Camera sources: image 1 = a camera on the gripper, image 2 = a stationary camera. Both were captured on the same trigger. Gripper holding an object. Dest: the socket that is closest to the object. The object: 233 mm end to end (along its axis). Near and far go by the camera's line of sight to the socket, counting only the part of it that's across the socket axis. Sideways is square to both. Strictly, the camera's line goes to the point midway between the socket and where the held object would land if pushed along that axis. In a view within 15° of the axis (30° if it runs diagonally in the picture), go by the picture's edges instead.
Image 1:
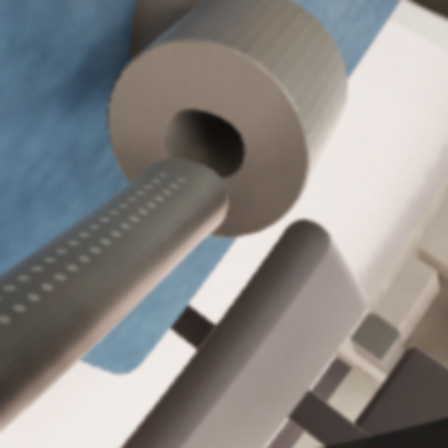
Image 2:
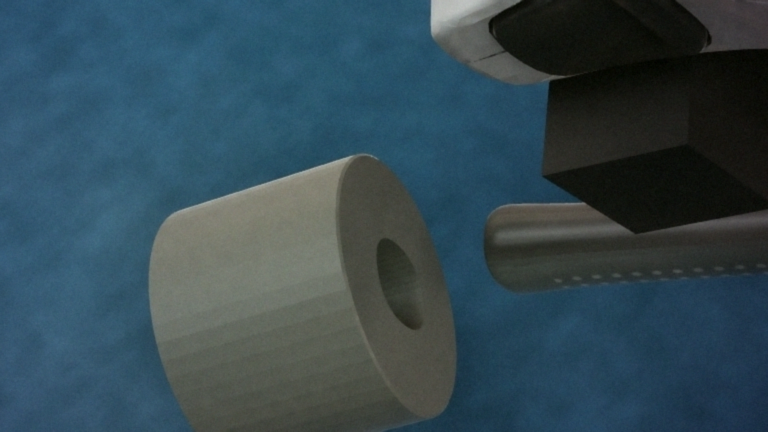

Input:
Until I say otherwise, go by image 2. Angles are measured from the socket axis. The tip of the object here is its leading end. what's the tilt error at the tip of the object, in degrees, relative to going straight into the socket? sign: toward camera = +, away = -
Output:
-6.2°
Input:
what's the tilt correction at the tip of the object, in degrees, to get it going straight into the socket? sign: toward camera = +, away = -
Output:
+6.2°
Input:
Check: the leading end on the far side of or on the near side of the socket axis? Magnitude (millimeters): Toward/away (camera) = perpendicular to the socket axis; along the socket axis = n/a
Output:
7.3 mm to the near side
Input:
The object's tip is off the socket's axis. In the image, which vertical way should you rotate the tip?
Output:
Down
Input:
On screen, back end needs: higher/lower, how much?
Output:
Higher, 11.2°
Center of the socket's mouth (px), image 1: (203, 144)
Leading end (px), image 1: (188, 192)
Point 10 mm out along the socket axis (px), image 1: (190, 159)
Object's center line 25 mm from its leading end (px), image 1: (151, 223)
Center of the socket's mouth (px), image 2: (400, 284)
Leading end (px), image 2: (500, 250)
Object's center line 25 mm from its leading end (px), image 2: (604, 243)
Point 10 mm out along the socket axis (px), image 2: (439, 273)
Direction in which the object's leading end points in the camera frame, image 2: [-0.89, 0.07, 0.45]
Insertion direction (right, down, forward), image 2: [-0.90, 0.27, 0.35]
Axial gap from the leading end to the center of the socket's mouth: 28.2 mm
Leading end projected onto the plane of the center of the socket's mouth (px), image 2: (388, 283)
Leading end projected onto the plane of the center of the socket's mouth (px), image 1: (226, 144)
